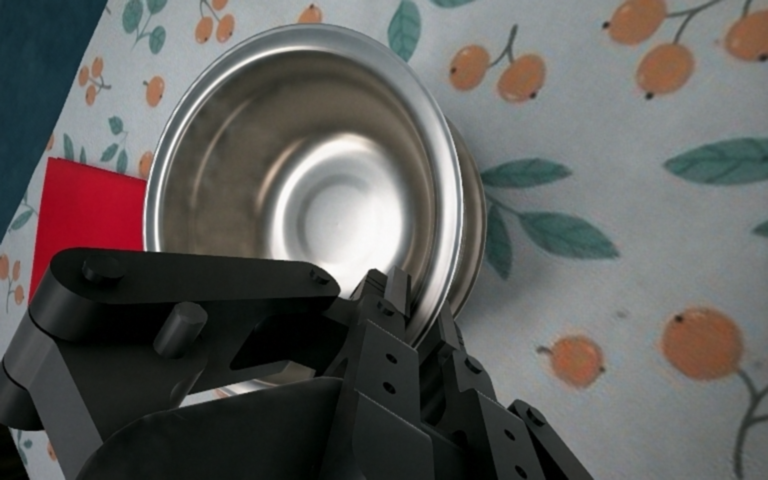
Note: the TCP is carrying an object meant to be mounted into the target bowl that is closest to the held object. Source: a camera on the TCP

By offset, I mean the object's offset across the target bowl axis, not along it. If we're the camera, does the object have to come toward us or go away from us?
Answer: away from us
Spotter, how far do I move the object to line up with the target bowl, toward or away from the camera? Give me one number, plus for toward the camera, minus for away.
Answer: -6.3 mm
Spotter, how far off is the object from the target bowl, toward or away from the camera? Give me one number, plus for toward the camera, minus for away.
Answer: +6.3 mm
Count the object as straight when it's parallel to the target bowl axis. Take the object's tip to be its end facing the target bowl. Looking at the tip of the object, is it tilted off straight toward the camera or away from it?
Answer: Away
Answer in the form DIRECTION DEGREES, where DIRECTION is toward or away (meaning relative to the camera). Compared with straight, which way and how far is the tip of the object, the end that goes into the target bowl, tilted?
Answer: away 6
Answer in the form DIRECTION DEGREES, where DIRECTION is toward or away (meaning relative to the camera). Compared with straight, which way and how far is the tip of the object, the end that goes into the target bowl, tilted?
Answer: away 6
